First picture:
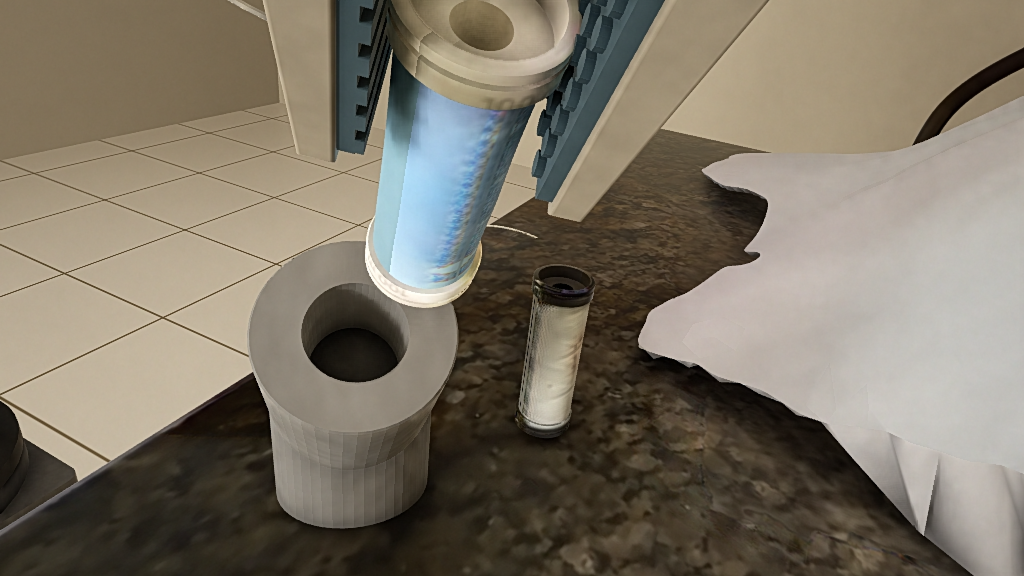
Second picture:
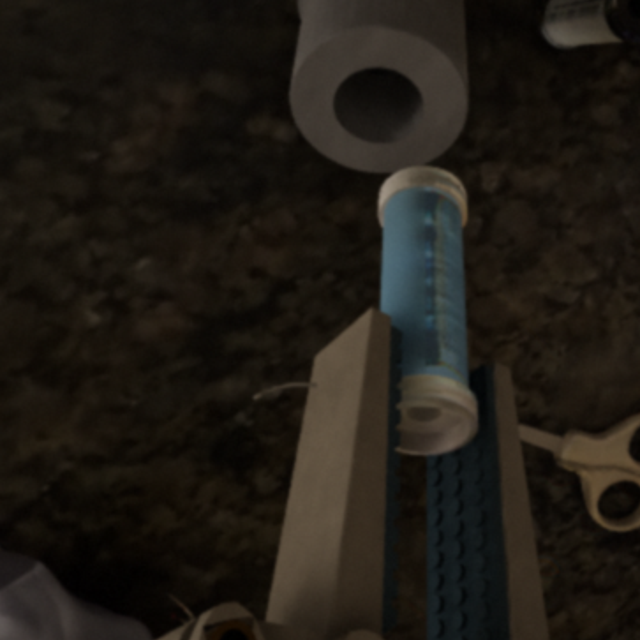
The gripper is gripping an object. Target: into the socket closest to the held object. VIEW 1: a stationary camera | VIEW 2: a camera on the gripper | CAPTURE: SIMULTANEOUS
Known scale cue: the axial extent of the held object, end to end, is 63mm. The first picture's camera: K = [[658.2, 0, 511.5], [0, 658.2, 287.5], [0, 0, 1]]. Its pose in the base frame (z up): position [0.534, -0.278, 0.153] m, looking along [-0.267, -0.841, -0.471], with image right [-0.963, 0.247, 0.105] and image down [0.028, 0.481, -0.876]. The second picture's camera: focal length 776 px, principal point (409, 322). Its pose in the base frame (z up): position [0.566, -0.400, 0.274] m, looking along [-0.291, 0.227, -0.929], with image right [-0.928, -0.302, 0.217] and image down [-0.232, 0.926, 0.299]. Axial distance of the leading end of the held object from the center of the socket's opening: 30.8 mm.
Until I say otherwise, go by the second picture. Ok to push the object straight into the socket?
Not yet. Shift the object 11.3 mm left and 1.2 mm to the near side. Then slide it straight in.
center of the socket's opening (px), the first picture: (356, 331)
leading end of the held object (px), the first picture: (421, 257)
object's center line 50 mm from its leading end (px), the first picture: (470, 67)
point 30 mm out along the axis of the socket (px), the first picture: (361, 274)
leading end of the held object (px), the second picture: (423, 198)
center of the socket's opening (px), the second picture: (379, 107)
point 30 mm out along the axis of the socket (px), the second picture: (374, 190)
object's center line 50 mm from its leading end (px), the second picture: (423, 381)
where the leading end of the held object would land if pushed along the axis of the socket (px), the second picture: (423, 112)
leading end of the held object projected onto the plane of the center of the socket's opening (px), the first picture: (406, 317)
